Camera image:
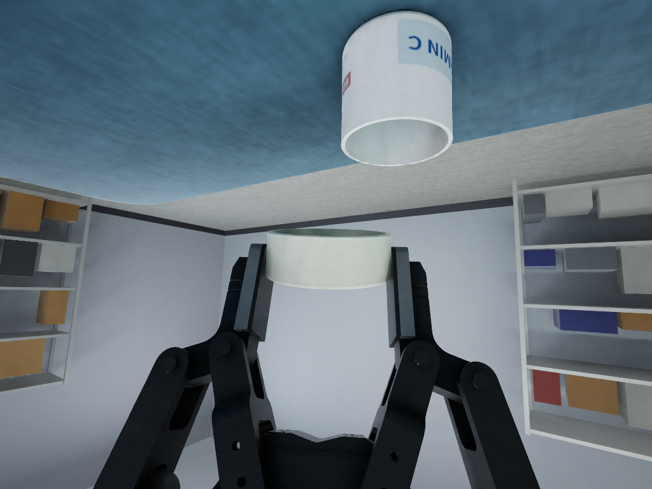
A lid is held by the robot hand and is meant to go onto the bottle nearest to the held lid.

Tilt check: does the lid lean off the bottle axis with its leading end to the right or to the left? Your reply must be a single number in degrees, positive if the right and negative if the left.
+1
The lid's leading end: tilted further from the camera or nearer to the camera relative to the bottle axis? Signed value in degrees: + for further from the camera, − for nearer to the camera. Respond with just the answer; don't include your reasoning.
-14
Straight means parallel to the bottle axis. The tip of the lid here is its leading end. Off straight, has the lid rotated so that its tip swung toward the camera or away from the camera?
Toward the camera
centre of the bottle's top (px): [394, 145]
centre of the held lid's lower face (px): [329, 231]
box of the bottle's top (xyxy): [340, 116, 453, 166]
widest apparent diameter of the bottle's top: 112 px
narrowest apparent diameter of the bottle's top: 49 px
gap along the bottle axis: 40.2 mm
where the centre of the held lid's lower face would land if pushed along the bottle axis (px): [331, 144]
